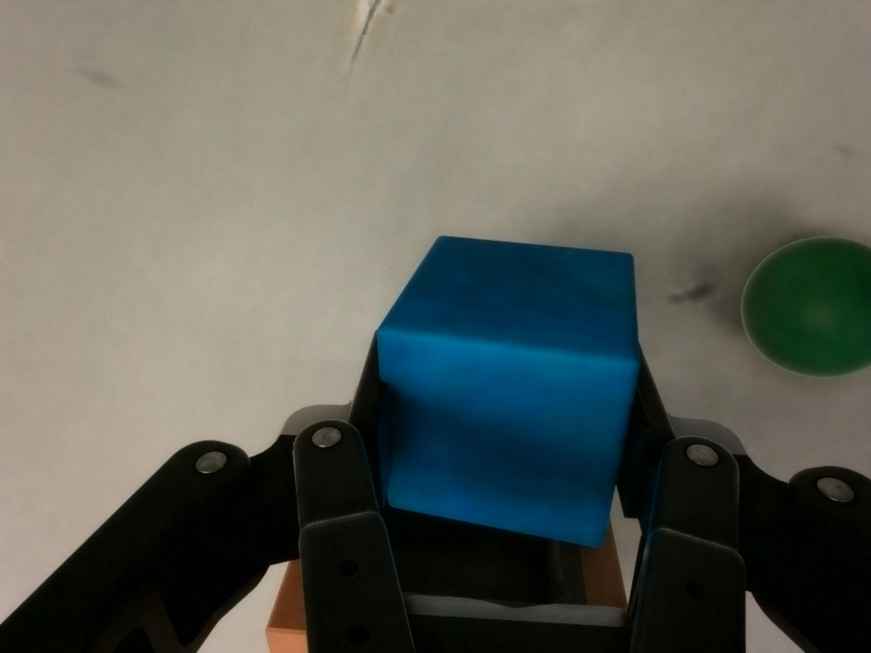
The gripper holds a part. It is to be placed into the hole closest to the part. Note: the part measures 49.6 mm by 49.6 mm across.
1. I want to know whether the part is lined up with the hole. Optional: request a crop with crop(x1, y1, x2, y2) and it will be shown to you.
crop(300, 153, 800, 653)
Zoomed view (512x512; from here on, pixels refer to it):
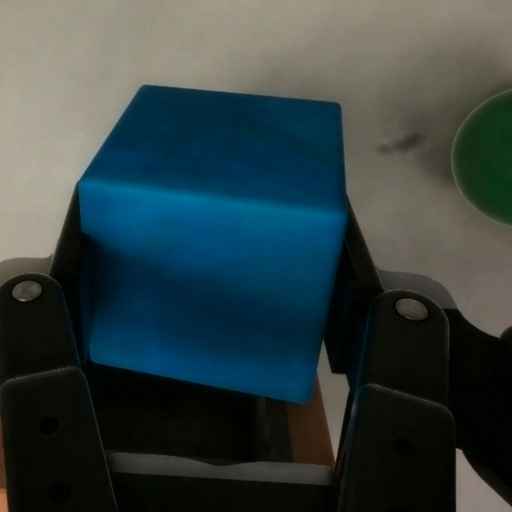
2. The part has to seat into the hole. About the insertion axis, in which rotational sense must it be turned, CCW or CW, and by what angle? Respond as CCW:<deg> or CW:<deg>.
CCW:10
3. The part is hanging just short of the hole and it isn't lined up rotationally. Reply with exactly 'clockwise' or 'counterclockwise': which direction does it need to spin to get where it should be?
counterclockwise
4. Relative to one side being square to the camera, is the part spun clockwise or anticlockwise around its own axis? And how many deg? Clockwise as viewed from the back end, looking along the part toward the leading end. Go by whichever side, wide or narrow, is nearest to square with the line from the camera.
clockwise, 6°
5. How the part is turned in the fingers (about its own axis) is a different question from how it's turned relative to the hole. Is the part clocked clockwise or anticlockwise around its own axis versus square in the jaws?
clockwise
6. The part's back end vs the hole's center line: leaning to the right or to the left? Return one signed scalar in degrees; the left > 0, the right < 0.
1
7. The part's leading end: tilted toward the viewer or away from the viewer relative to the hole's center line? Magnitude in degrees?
toward, 1°
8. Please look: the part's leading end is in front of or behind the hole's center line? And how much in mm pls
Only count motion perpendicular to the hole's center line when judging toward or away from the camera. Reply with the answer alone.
behind, 4.3 mm
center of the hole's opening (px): (161, 363)
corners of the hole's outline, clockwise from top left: (79, 289), (254, 300), (272, 463), (40, 444)
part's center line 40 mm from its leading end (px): (221, 175)
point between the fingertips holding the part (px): (206, 208)
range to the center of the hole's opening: 17.0 cm
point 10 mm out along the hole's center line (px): (162, 336)
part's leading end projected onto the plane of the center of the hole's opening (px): (207, 355)
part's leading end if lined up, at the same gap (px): (162, 317)
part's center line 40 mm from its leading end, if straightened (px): (224, 176)
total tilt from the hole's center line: 1°
